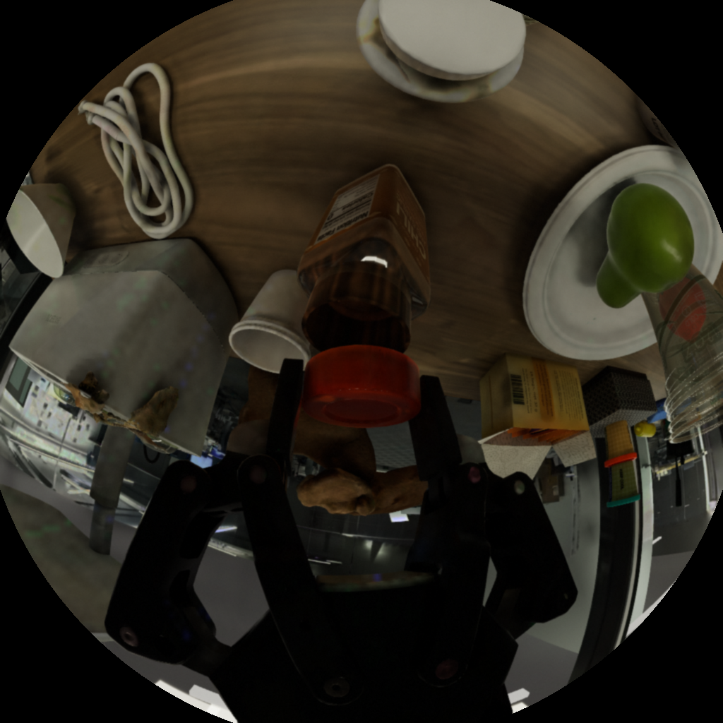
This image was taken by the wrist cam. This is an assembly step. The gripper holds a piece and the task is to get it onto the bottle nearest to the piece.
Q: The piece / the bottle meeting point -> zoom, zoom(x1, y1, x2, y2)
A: zoom(210, 250, 430, 470)
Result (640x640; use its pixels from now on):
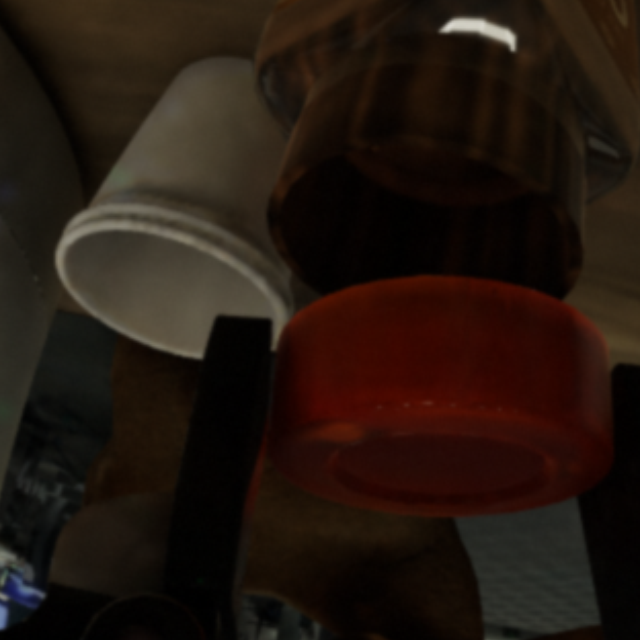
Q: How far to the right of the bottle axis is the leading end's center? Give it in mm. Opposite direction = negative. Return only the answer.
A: 4.8
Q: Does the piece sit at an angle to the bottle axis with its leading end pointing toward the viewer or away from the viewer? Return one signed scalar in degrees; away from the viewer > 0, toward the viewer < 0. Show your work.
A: Leading end at (442, 365)
10 mm back along its center line: (441, 435)
If it were straight, that would be at (432, 433)
The difference has a component of 0.5 px away from the viewer
At about 2.99 px/mm, that's 0.5 / 2.99 = 0.2 mm
Its tail end leans asin(0.2 / 10) = 1° that way, so its leading end points toward the viewer
So: -1
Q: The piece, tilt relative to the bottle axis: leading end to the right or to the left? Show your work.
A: Leading end at (442, 365)
10 mm back along its center line: (441, 435)
If it were straight, that would be at (432, 433)
The difference has a component of 9.3 px to the right
At about 7.84 px/mm, that's 9.3 / 7.84 = 1.2 mm
Its tail end leans asin(1.2 / 10) = 7° that way, so its leading end points to the left
So: Left
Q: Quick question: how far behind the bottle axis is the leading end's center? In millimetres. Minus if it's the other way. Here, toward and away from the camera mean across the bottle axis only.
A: 18.6
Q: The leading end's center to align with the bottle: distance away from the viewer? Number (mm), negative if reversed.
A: -18.6
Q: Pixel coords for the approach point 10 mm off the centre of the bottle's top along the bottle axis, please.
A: (408, 323)
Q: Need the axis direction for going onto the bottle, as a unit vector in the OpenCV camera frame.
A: [0.13, -0.85, 0.51]
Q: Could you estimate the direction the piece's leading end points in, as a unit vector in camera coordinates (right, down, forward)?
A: [0.02, -0.87, 0.49]
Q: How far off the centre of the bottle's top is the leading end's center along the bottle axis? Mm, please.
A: 4.7 mm
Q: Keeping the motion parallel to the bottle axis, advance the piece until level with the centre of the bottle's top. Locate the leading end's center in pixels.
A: (447, 335)
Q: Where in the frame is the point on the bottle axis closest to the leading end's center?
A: (416, 283)
